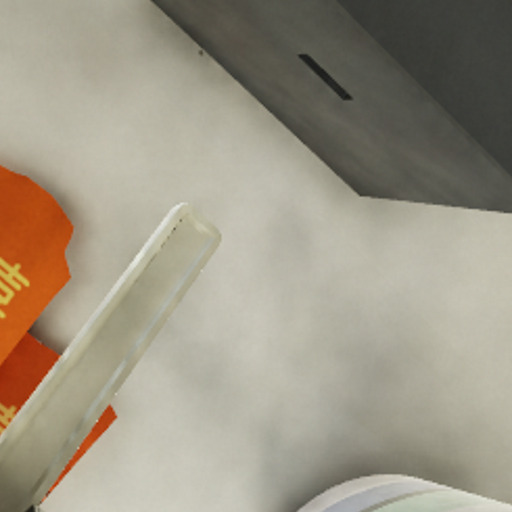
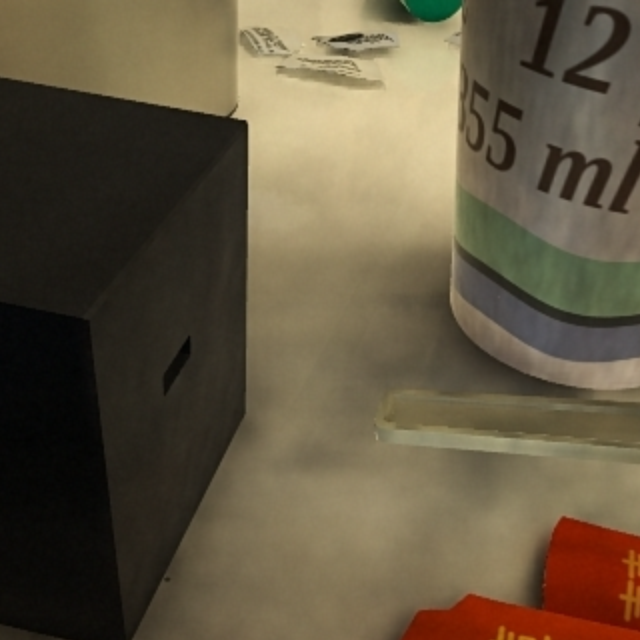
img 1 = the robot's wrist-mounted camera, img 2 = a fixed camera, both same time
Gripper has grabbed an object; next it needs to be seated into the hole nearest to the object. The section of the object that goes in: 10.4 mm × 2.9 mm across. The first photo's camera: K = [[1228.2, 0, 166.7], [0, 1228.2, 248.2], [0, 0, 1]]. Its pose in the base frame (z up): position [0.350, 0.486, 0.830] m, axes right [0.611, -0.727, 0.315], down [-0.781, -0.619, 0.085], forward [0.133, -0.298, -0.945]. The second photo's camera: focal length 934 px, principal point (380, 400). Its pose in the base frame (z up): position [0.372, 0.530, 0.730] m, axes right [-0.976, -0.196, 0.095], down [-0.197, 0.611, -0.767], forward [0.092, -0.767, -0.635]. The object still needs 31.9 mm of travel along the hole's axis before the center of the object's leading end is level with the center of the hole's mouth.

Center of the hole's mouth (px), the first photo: (325, 77)
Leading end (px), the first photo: (201, 218)
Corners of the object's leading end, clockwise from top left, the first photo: (177, 200), (185, 198), (226, 236), (218, 237)
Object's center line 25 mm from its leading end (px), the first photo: (114, 339)
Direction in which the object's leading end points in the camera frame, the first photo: [0.56, -0.77, 0.32]
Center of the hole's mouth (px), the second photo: (177, 364)
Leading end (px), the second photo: (379, 414)
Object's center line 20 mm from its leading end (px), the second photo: (515, 424)
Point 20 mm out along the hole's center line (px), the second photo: (304, 390)
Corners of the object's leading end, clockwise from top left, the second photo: (385, 387), (387, 402), (373, 442), (371, 427)
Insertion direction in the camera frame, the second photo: [-0.98, -0.20, 0.09]
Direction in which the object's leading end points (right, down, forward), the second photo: [-0.97, -0.07, 0.23]
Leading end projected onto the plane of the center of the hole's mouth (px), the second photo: (173, 372)
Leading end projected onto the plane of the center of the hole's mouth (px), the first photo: (317, 70)

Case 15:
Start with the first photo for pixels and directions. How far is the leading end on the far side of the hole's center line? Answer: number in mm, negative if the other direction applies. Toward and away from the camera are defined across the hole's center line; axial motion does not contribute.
-0.4

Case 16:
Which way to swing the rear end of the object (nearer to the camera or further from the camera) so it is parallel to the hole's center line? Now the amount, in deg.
Further, 11 degrees

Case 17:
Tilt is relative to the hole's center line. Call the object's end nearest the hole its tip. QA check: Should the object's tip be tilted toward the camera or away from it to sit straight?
The tip should be tilted 11° toward the camera.

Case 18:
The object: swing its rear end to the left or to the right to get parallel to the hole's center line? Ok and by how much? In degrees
Left, 2 degrees

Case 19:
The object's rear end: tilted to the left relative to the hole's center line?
No

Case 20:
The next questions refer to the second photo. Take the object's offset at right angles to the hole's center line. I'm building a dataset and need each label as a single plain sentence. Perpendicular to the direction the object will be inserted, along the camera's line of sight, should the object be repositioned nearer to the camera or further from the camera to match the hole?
It should be repositioned further from the camera.

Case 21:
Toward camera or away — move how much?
1.2 mm away from the camera.

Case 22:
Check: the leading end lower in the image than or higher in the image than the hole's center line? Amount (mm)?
Lower, 1.3 mm

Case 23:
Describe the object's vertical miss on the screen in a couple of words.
Too far down
